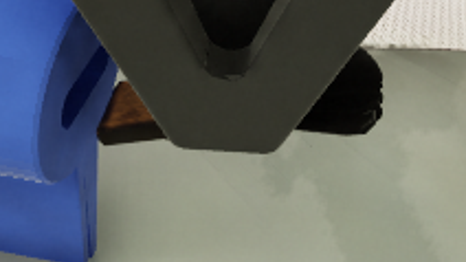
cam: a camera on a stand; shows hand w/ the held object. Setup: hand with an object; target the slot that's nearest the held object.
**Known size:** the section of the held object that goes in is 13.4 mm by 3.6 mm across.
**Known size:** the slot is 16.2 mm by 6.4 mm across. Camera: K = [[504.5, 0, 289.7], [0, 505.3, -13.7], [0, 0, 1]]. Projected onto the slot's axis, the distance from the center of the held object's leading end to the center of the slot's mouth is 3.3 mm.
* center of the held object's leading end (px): [108, 112]
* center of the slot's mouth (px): [88, 80]
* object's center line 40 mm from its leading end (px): [375, 79]
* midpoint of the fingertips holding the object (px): [230, 105]
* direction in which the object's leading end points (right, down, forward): [-0.99, 0.13, 0.03]
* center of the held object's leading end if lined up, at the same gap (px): [110, 85]
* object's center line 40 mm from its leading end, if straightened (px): [370, 163]
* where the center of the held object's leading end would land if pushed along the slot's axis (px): [86, 108]
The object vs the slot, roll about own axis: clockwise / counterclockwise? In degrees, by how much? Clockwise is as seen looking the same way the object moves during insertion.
clockwise, 3.4 degrees
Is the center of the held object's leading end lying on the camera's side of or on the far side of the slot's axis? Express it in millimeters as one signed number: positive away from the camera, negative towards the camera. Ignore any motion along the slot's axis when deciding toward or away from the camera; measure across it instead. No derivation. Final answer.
3.0
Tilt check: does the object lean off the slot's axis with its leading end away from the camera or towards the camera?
away
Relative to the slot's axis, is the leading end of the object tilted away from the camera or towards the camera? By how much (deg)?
away, 7.9 degrees
